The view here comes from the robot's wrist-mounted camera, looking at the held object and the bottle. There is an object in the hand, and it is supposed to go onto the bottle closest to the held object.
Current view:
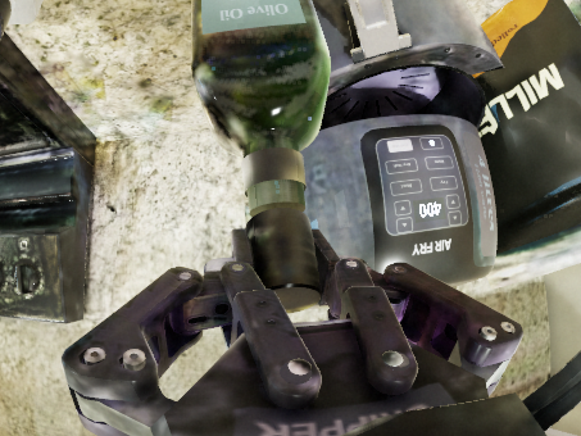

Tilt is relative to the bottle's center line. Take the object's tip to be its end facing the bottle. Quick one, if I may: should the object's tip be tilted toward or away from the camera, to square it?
Toward
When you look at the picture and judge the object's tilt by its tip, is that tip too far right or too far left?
The tip is too far left.
